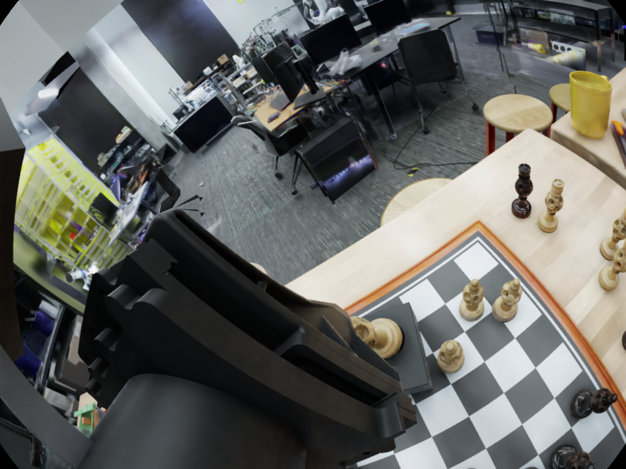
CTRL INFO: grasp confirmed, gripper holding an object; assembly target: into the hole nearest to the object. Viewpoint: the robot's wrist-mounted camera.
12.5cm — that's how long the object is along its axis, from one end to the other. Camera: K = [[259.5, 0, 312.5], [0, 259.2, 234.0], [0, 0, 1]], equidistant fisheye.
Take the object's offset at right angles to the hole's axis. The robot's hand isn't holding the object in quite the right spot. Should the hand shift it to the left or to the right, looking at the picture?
It should shift it to the left.
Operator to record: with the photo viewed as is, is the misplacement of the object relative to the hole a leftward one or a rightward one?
Rightward
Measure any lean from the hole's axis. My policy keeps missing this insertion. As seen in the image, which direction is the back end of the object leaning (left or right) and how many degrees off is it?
Left, 11 degrees
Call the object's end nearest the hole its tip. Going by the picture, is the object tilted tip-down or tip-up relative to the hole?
tip-up
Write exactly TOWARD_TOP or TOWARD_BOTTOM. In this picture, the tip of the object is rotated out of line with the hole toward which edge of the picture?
TOWARD_TOP
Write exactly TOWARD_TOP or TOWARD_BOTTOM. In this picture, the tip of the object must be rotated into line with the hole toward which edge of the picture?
TOWARD_BOTTOM
